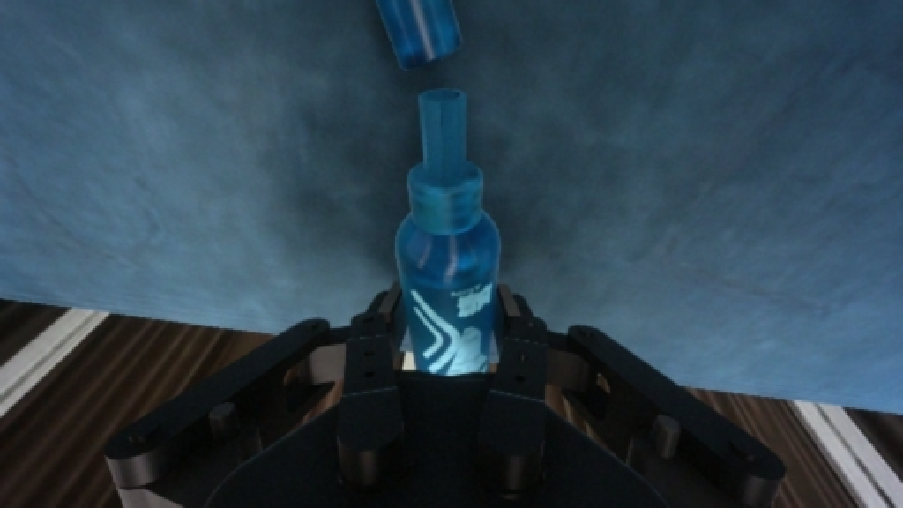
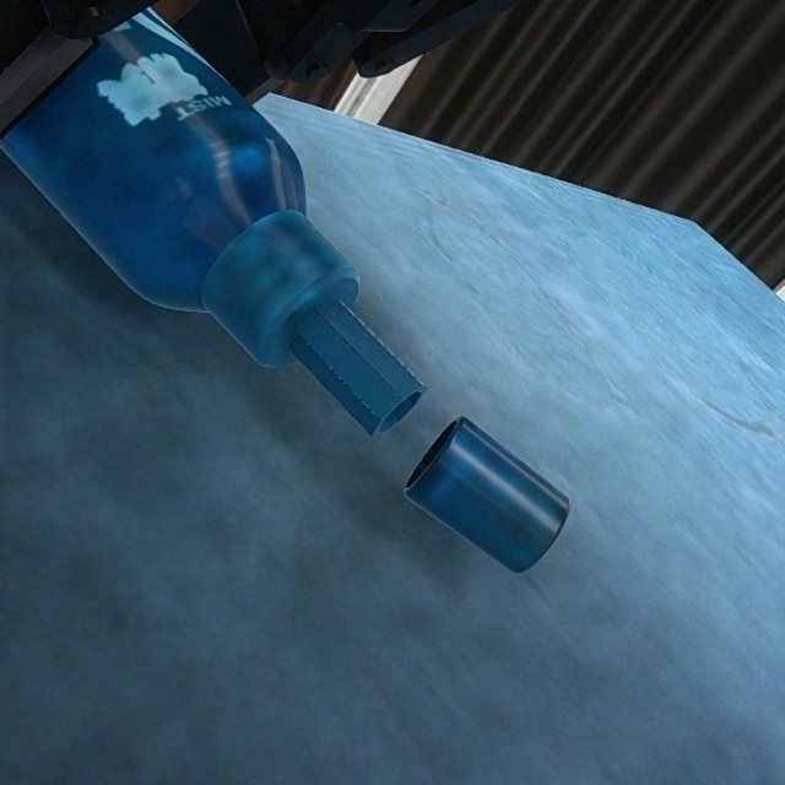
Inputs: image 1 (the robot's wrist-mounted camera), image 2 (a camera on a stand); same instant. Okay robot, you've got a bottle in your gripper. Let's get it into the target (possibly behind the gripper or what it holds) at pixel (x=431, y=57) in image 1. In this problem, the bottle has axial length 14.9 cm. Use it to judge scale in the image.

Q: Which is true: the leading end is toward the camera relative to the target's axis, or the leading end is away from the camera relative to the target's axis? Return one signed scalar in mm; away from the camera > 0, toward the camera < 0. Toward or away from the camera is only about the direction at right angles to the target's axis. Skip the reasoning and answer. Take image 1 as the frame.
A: -3
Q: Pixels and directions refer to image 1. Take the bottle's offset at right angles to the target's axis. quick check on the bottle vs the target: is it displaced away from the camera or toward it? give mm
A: toward the camera, 3 mm
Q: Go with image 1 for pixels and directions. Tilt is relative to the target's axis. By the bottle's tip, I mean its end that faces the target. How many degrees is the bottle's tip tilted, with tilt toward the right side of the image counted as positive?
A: 17°
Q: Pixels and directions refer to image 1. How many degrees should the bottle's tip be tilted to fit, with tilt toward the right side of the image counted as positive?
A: -17°
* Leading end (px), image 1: (442, 94)
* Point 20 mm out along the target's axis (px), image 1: (454, 127)
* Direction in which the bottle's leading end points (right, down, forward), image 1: [-0.02, -0.75, -0.66]
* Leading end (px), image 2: (400, 412)
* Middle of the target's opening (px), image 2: (431, 453)
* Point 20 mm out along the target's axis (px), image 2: (341, 387)
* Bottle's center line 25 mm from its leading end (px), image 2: (307, 316)
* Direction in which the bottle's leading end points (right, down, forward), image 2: [0.68, 0.70, -0.23]
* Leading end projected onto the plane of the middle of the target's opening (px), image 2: (440, 442)
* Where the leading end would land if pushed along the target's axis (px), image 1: (430, 59)
